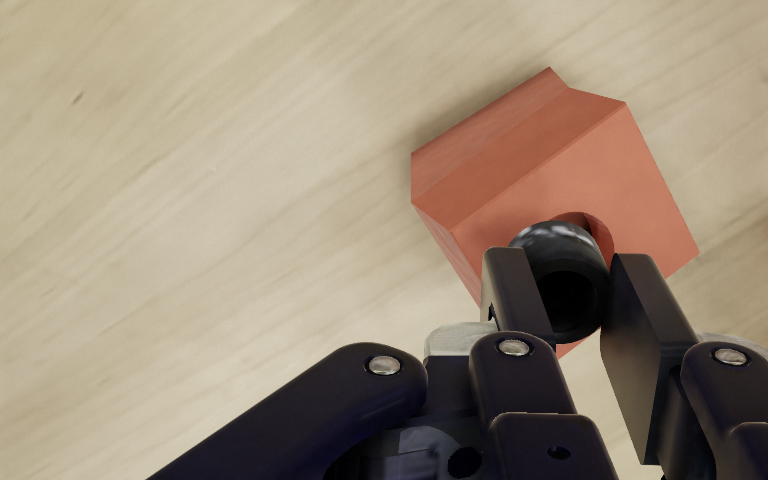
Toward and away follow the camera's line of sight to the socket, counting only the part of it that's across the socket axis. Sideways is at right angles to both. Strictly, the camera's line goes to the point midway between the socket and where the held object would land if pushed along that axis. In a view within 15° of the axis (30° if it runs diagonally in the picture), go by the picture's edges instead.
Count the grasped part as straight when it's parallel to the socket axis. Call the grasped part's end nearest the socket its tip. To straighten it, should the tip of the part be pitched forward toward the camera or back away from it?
The tip should be pitched forward toward the camera.
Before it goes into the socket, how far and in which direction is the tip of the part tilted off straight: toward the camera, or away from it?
13° away from the camera
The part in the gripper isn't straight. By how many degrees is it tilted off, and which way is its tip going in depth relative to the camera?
13°, tip away from the camera
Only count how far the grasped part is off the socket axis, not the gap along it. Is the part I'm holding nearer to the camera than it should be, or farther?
It's nearer than it should be.
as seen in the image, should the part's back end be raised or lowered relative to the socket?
it should be raised.
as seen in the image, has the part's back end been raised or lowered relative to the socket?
it's been lowered.
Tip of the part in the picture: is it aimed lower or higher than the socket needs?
higher
